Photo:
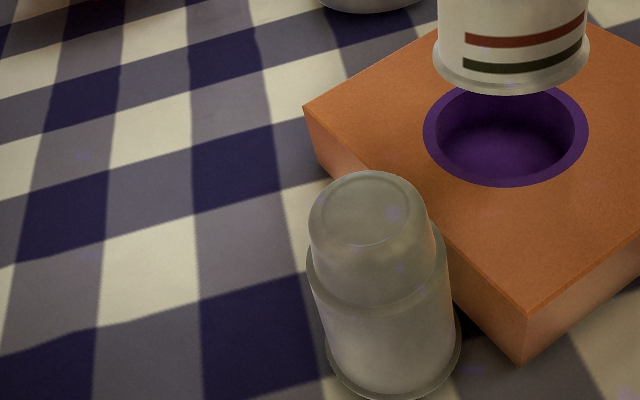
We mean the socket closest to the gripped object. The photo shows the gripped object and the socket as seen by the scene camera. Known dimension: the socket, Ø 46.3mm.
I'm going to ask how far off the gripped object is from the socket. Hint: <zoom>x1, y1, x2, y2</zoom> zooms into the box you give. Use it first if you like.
<zoom>360, 0, 640, 280</zoom>
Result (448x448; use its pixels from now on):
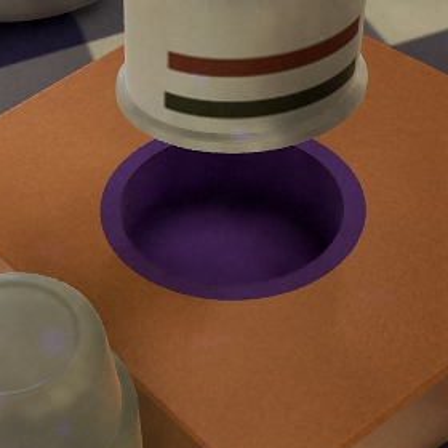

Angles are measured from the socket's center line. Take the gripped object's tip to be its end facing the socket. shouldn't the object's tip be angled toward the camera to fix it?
no

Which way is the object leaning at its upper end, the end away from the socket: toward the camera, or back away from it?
Back away from it

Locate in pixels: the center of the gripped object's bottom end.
(236, 88)

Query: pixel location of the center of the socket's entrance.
(228, 203)

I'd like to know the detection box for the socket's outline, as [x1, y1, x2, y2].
[119, 133, 343, 284]

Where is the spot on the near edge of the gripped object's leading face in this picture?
(232, 158)

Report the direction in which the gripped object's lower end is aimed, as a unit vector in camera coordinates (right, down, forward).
[0.18, 0.71, 0.69]

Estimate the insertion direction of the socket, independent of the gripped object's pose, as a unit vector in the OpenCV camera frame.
[0.19, 0.63, 0.75]

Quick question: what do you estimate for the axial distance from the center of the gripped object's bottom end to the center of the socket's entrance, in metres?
0.0310

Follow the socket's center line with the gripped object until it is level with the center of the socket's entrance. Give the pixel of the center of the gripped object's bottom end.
(229, 205)
